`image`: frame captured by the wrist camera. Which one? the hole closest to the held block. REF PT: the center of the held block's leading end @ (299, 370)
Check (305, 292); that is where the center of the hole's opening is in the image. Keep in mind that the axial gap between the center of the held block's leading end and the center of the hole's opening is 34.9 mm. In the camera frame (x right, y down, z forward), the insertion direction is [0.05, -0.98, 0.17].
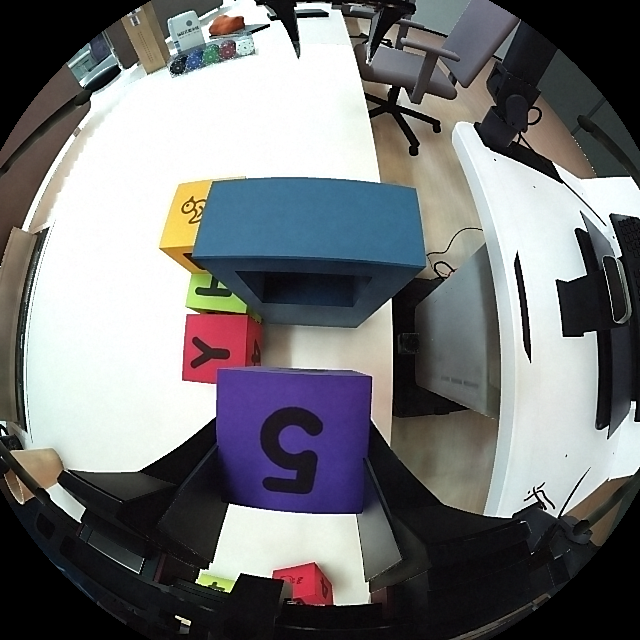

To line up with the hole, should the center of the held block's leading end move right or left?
Right

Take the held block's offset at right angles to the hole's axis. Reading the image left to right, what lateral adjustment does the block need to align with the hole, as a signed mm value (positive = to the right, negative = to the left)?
+0.7 mm

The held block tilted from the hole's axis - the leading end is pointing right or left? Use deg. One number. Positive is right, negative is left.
-1

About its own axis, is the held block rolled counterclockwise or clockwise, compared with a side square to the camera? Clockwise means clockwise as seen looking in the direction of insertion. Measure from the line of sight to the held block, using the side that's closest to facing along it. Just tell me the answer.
Counterclockwise

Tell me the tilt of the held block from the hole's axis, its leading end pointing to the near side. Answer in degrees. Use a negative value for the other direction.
0

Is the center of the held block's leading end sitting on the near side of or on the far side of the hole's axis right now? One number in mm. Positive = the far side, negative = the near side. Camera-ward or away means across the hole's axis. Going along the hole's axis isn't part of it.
-7.4

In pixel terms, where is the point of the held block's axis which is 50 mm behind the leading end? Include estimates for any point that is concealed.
(296, 482)

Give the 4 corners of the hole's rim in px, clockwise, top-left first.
(234, 271), (372, 276), (352, 307), (262, 302)

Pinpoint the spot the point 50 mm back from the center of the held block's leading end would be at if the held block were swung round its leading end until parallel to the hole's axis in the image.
(294, 482)

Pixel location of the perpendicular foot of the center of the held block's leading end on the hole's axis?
(300, 369)

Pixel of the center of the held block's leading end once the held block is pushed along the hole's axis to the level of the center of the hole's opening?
(304, 287)
